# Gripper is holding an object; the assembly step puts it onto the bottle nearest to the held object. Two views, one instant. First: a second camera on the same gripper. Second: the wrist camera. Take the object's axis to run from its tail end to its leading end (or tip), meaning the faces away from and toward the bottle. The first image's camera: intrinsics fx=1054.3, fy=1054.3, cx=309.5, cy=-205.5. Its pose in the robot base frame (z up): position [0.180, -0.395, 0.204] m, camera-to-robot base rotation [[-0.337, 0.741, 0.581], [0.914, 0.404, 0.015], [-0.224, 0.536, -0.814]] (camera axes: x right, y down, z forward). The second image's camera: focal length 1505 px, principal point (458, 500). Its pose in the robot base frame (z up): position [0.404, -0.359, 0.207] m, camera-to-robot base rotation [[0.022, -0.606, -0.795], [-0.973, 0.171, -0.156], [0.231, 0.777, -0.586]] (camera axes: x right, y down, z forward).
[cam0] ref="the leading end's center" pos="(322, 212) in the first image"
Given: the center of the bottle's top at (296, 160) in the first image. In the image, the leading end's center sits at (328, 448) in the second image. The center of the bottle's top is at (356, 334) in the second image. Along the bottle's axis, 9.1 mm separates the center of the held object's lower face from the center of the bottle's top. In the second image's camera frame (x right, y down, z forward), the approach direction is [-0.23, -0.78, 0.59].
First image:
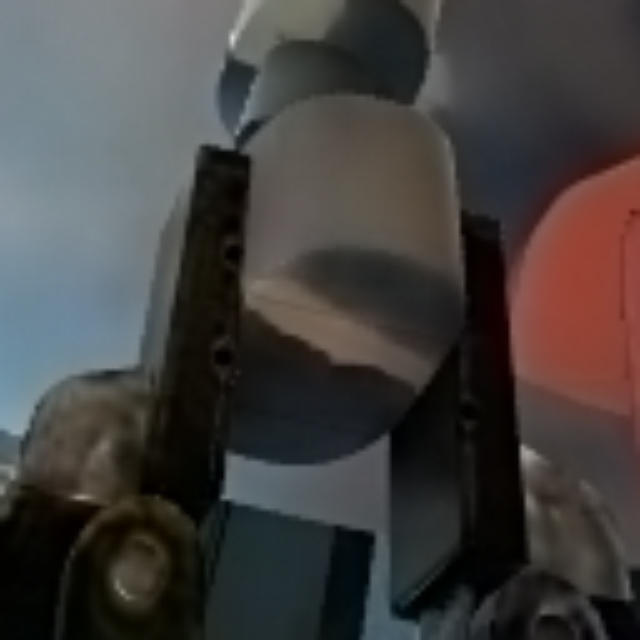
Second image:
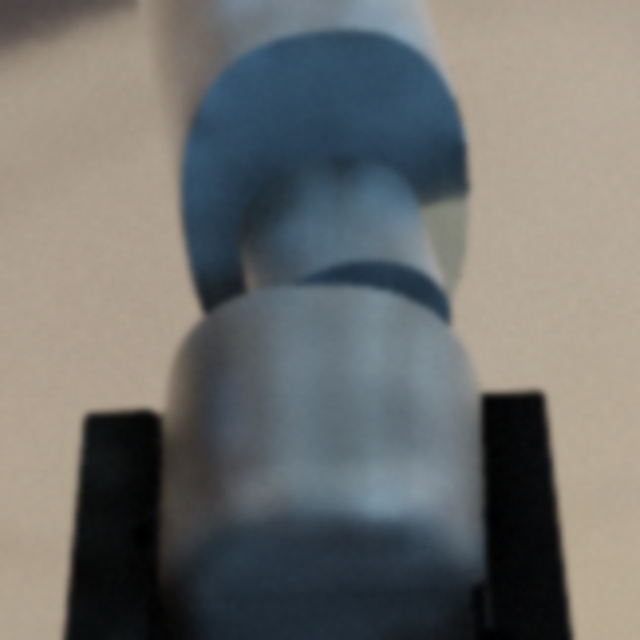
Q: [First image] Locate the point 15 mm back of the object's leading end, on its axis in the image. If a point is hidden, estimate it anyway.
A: (320, 323)
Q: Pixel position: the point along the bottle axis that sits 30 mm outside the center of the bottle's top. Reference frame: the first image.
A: (235, 371)
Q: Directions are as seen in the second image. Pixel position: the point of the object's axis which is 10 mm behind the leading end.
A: (329, 544)
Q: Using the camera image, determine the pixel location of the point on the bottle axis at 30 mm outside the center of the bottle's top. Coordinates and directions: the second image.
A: (427, 601)
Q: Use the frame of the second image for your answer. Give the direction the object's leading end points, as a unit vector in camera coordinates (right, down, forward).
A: [-0.05, -0.85, 0.53]
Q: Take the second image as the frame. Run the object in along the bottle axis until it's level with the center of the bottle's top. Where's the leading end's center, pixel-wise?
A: (311, 374)
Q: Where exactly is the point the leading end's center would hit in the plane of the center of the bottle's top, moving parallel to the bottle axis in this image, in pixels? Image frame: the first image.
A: (336, 155)
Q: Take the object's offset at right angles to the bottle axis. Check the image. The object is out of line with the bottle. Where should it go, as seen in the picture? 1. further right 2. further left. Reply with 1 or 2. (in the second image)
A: 1
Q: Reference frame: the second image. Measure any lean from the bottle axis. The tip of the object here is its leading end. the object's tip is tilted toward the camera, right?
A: yes
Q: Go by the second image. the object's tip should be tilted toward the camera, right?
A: no
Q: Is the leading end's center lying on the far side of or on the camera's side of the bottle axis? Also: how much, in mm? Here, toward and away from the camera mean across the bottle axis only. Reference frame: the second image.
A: 3.8 mm to the far side
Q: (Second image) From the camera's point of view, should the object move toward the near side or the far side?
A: Toward the near side.
